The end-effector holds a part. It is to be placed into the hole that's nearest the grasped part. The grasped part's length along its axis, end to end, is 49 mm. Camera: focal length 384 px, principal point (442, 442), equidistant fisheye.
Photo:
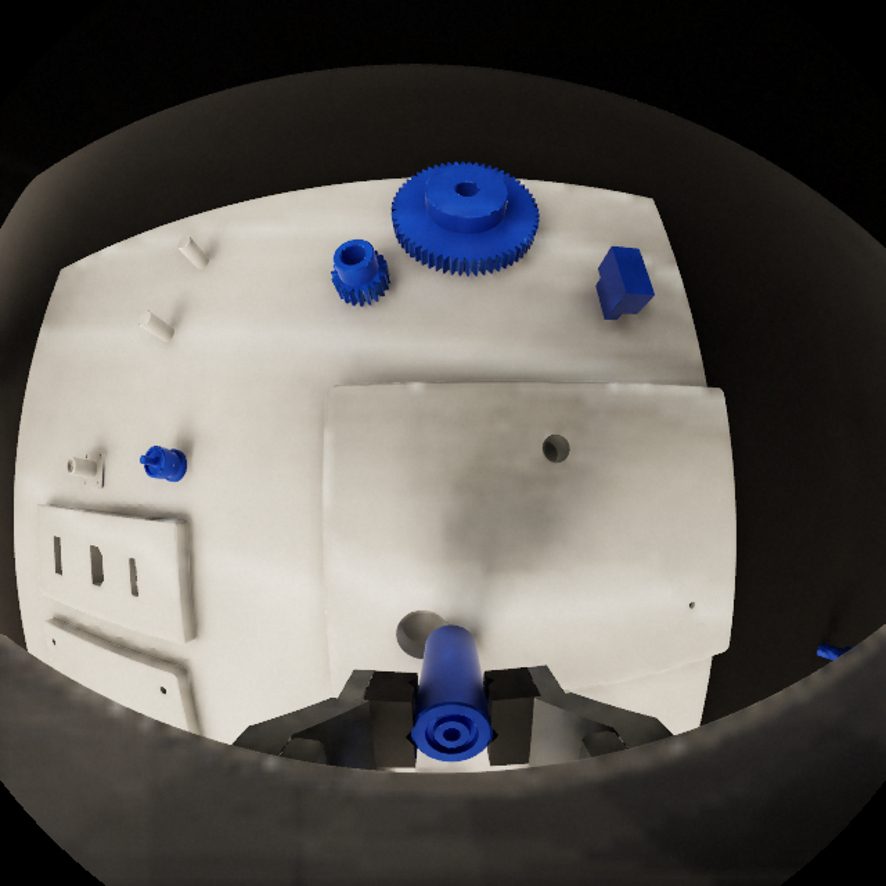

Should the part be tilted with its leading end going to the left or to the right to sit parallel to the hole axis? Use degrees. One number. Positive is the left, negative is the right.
1
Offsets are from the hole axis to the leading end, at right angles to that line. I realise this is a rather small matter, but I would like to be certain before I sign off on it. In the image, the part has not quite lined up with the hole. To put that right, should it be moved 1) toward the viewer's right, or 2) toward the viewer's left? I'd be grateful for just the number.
2
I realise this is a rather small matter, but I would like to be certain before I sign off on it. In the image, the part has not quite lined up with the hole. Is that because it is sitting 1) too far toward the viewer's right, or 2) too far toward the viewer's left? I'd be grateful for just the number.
1
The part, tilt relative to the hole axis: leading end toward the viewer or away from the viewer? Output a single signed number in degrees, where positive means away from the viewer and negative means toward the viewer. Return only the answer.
-1
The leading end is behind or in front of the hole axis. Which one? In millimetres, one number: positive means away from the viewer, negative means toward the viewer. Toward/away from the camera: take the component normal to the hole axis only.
4
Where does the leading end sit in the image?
(451, 647)
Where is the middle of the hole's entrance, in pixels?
(422, 635)
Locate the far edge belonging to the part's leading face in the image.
(449, 669)
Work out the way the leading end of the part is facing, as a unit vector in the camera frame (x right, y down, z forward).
[0.02, 0.14, 0.99]
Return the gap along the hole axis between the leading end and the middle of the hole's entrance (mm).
0 mm
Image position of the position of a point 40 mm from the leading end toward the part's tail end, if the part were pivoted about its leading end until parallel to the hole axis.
(453, 709)
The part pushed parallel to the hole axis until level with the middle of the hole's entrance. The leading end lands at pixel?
(450, 647)
